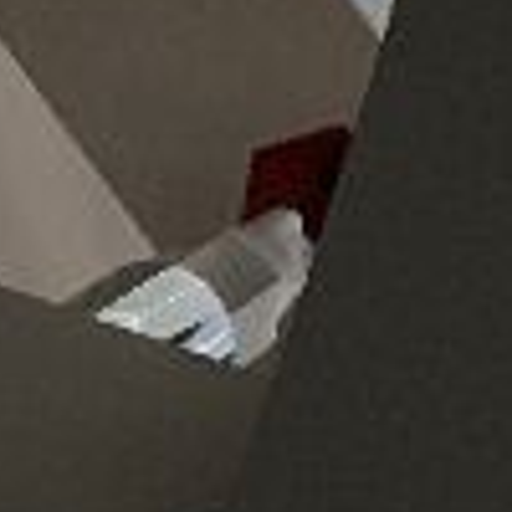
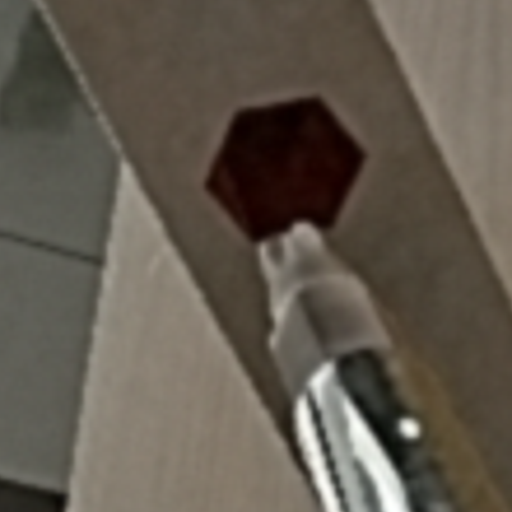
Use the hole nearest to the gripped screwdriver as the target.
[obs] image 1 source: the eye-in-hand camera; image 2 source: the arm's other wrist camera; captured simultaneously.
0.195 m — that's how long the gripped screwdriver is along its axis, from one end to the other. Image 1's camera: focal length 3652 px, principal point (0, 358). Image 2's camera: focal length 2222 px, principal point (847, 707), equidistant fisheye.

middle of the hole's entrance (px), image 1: (324, 215)
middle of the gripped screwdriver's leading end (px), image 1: (294, 241)
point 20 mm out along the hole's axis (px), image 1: (226, 293)
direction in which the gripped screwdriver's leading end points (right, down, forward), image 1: [0.36, -0.24, 0.90]
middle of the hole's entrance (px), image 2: (285, 170)
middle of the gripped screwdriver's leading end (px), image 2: (290, 242)
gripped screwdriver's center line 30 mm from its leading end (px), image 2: (390, 459)
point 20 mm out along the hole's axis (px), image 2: (339, 282)
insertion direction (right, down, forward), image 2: [-0.38, -0.55, 0.74]
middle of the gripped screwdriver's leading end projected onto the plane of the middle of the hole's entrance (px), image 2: (262, 181)
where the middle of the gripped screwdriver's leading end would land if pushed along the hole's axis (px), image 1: (347, 200)
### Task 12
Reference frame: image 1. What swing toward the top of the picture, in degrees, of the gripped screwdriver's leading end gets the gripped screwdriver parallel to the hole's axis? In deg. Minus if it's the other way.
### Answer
0
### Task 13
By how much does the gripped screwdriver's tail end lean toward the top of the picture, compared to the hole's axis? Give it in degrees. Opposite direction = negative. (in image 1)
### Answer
0
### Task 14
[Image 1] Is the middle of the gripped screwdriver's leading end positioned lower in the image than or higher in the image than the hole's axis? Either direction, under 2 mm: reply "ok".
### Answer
ok
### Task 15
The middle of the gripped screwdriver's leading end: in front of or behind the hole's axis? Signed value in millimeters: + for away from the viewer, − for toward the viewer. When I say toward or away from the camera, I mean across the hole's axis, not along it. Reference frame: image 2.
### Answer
0.0
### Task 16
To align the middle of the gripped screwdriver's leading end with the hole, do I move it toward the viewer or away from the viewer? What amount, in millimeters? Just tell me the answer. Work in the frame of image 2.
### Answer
0.0 mm
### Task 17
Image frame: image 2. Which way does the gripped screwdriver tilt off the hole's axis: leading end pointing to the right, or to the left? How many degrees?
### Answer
0°
